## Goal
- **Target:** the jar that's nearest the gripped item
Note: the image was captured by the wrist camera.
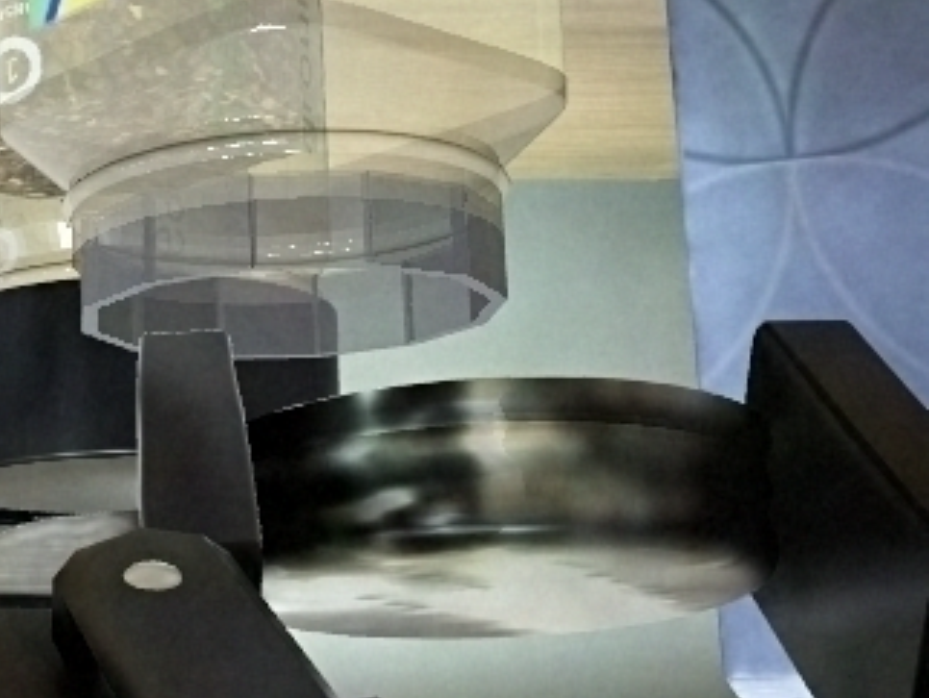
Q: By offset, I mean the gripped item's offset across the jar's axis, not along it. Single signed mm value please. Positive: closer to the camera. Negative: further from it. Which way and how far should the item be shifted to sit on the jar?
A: -16.7

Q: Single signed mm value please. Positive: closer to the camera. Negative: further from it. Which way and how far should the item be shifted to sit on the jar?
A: -16.7

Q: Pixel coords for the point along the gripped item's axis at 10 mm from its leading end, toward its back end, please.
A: (488,576)

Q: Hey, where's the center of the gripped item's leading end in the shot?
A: (479,452)

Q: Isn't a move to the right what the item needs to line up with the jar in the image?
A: No

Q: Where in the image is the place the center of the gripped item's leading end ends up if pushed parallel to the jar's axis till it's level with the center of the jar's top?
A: (468,261)

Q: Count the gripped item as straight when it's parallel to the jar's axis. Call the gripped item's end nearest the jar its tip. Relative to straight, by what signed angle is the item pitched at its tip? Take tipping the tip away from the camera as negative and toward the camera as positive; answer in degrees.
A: -5°

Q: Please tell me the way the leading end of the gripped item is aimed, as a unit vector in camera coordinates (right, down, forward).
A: [0.00, -0.96, 0.28]

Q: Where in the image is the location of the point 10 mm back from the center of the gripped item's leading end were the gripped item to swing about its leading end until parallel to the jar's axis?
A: (487,577)

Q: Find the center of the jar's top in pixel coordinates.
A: (287,316)

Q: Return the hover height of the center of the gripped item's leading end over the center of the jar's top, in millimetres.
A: 15.7

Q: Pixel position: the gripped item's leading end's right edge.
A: (769,438)
